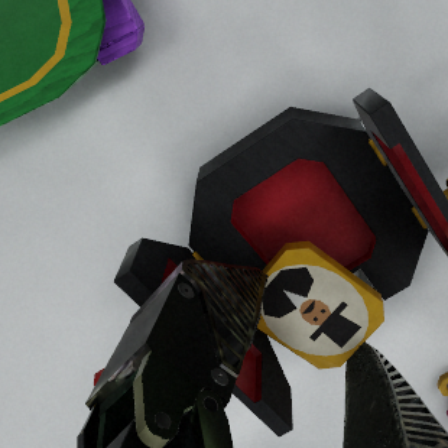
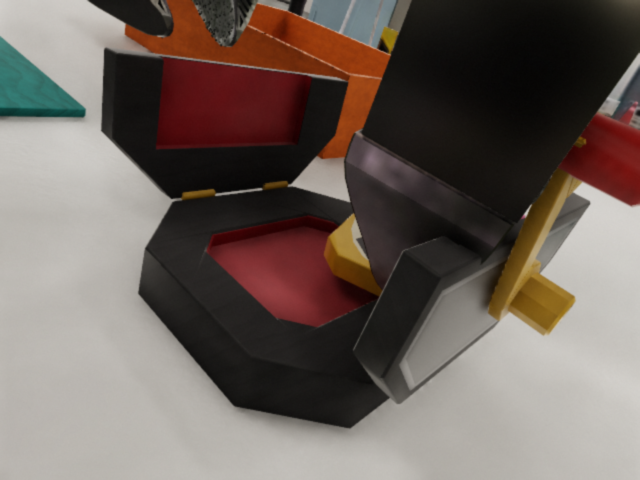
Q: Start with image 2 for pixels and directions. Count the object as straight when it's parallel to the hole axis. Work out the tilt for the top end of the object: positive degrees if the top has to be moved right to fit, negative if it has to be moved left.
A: +5°
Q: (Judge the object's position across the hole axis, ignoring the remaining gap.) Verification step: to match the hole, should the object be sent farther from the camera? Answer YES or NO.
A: NO
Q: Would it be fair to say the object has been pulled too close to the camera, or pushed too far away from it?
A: pushed
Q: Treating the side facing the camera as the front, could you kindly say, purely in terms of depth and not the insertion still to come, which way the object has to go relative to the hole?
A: Toward the front
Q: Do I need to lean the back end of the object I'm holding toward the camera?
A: No.
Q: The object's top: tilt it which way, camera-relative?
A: Away from the camera.
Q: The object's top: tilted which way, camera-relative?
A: Toward the camera.
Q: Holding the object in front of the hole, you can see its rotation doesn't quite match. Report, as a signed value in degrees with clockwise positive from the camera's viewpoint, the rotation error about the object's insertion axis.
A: -17 degrees
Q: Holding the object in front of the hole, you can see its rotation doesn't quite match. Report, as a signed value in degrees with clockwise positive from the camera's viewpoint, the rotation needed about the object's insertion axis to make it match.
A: +17 degrees
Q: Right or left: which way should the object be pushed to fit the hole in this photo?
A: It should be pushed to the left.
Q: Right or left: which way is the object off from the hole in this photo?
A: It's off to the right.
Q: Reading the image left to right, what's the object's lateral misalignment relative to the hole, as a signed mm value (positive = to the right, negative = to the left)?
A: +24.4 mm
